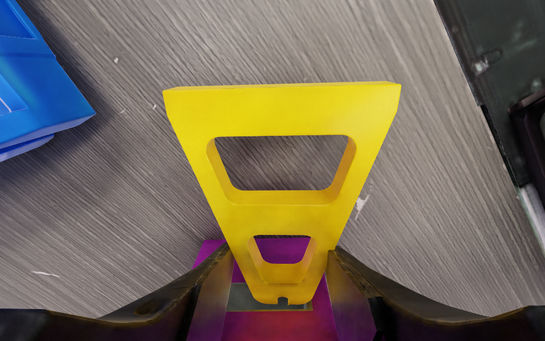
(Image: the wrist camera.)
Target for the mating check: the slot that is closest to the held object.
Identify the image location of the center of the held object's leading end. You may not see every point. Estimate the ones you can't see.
(282, 294)
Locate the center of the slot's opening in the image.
(262, 295)
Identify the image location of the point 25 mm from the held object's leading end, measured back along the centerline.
(282, 264)
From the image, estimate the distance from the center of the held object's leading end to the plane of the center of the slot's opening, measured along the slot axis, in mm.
1.8
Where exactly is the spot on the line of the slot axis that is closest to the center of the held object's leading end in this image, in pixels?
(262, 293)
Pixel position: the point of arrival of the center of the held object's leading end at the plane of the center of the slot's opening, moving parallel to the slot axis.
(282, 296)
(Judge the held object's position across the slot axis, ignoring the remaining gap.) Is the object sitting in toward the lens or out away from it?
in
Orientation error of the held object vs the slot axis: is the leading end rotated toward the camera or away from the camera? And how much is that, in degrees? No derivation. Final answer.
1 degree away
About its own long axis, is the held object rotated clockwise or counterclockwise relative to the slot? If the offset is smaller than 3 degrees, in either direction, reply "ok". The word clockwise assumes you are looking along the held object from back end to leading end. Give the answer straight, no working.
ok
